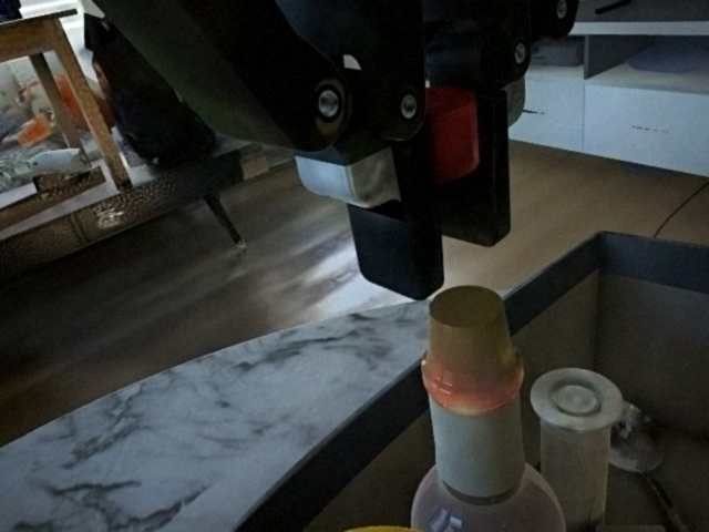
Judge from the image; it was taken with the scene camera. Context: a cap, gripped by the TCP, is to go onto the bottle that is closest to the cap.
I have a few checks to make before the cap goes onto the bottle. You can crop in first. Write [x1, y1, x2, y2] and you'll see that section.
[280, 60, 610, 390]
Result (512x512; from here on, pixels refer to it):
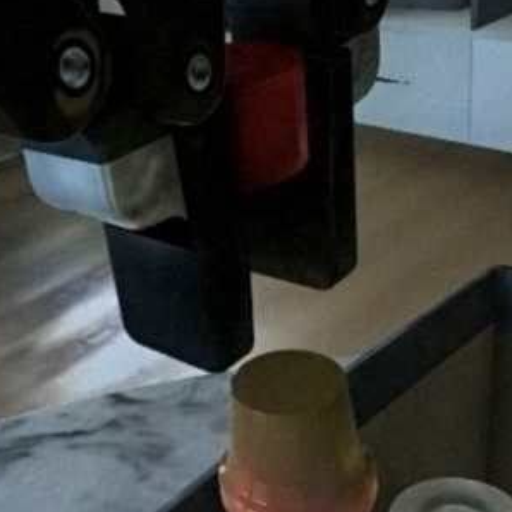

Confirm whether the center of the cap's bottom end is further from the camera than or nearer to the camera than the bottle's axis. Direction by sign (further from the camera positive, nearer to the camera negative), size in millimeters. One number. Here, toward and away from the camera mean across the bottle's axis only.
+7.8

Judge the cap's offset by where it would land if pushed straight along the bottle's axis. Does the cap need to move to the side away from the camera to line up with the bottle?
No

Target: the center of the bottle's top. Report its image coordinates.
(287, 380)

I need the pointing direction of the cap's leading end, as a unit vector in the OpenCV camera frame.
[0.17, 0.85, 0.50]

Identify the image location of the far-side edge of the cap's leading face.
(225, 135)

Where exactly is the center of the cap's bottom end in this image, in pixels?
(226, 163)

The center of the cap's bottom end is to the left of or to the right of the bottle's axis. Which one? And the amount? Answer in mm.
5.6 mm left

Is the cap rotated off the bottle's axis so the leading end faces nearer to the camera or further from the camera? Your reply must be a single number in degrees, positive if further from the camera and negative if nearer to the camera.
+1

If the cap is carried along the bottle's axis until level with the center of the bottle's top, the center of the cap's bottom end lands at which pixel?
(249, 356)

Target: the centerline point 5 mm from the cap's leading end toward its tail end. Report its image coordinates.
(223, 130)

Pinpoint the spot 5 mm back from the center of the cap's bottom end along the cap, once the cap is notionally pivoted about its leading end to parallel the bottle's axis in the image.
(222, 130)
